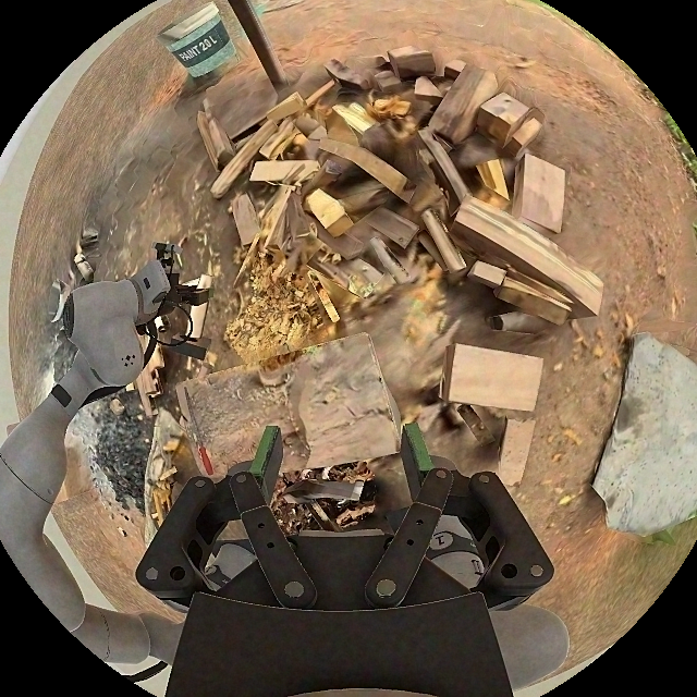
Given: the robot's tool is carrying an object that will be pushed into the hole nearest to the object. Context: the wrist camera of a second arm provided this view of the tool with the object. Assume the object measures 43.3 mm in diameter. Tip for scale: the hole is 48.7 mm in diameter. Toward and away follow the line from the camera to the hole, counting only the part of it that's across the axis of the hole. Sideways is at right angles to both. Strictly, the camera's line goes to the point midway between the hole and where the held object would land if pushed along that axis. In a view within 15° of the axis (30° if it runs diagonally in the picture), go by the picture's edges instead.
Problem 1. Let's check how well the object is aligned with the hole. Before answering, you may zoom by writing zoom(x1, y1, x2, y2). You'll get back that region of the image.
zoom(120, 270, 230, 380)
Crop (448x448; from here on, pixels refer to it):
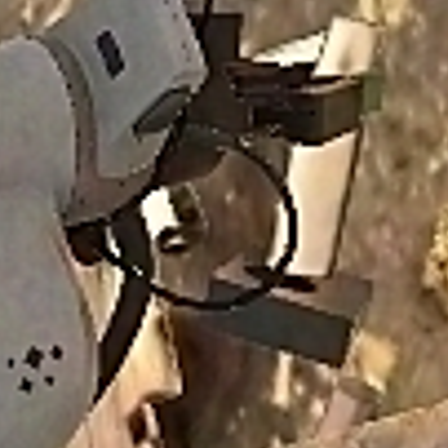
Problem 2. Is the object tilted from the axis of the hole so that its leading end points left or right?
Right
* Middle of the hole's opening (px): (280, 278)
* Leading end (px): (299, 270)
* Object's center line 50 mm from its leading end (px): (316, 187)
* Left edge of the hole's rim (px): (243, 268)
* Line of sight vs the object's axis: 82 degrees
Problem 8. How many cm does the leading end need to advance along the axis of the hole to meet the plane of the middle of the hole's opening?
Can't tell exactly at this size: about 0.00 to 3.10 cm. A closer look would settle it.
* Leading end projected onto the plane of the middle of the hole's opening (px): (295, 286)
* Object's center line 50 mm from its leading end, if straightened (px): (322, 189)
